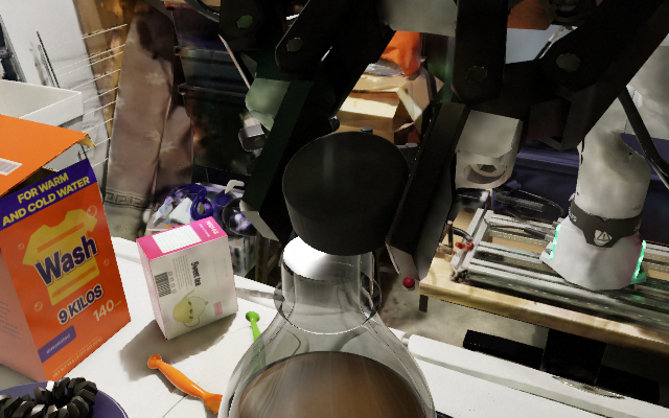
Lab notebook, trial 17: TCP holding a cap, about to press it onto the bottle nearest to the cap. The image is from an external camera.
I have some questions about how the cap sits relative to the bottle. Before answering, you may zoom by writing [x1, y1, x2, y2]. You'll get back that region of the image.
[240, 130, 460, 350]
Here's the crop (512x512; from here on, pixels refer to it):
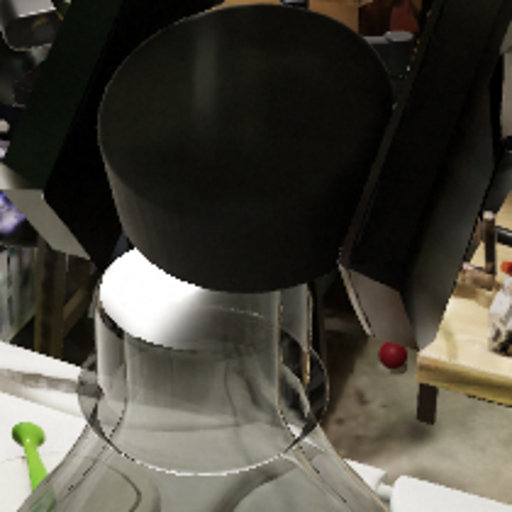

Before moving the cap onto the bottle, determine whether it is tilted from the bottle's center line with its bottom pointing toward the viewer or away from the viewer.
Away

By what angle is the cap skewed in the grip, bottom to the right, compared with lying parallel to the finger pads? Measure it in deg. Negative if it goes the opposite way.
0

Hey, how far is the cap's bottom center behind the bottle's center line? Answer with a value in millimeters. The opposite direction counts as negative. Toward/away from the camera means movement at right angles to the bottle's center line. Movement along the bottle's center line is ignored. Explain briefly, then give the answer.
Bottom at [256, 180], bottle at [201, 286]
Gap along the axis ≈ 13.9 mm
Pushed straight on, it lands at [255, 289]
Its miss has a component of 3.4 px toward the viewer
Scale that way ≈ 4.91 px/mm
Offset = 3.4 / 4.91 = 0.7 mm
Answer: -0.7

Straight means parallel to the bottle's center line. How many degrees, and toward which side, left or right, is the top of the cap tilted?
7 degrees, left

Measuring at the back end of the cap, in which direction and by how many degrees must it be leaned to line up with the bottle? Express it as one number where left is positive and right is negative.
-7°
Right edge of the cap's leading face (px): [399, 168]
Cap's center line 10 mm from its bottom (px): [245, 115]
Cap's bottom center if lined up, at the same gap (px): [200, 177]
